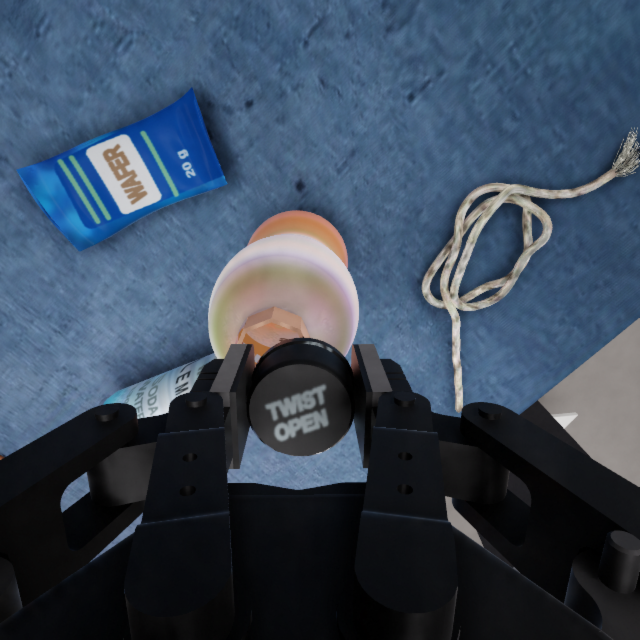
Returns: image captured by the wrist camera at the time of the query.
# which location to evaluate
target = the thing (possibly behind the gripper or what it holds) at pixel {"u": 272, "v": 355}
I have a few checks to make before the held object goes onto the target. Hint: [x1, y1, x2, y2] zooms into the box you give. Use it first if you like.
[200, 270, 420, 490]
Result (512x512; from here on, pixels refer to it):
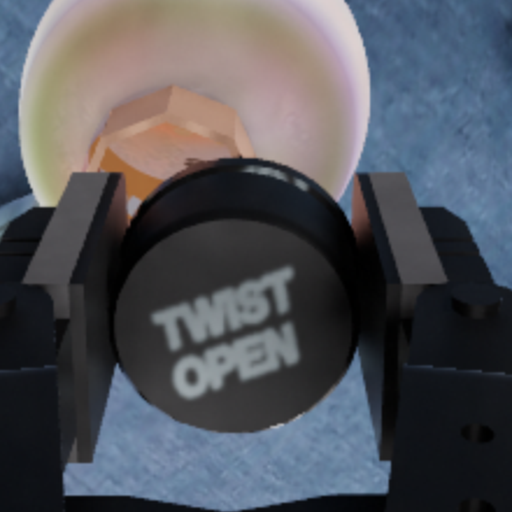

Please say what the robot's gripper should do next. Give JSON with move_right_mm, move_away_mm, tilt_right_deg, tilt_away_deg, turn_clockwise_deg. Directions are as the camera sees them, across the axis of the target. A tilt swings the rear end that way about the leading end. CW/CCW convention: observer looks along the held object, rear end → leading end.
{"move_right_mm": -11.3, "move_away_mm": -2.3, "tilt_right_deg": 0, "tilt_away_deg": 1, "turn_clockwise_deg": 0}

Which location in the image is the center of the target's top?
[168, 199]

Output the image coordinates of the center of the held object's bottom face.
[239, 270]

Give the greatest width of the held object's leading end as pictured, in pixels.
241

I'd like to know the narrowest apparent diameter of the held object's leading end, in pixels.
218

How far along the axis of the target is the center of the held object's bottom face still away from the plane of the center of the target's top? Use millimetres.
16 mm

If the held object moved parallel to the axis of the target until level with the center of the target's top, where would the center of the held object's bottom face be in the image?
[241, 221]
